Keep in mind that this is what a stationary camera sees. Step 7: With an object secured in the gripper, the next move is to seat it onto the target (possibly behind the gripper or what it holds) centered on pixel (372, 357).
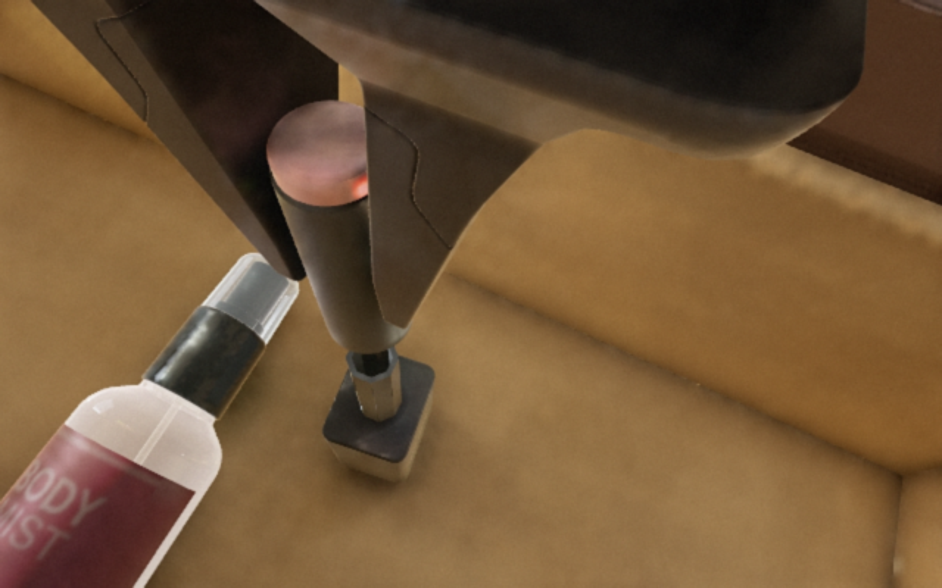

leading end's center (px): (370, 313)
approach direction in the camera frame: [-0.09, 0.43, 0.90]
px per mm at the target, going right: 4.1
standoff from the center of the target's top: 32 mm
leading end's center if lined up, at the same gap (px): (362, 304)
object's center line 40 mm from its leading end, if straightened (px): (350, 194)
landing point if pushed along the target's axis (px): (378, 365)

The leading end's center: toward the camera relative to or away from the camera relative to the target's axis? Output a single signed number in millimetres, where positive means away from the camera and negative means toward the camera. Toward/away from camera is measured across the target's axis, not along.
-2

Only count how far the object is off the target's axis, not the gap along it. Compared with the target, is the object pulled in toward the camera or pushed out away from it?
Pulled in

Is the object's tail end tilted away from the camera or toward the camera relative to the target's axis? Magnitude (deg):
away, 5°

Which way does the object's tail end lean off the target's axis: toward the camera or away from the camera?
away

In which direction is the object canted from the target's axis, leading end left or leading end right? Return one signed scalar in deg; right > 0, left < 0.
2

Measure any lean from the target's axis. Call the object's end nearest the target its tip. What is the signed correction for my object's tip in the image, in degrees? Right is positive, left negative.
-2°

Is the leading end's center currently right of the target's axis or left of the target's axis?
right
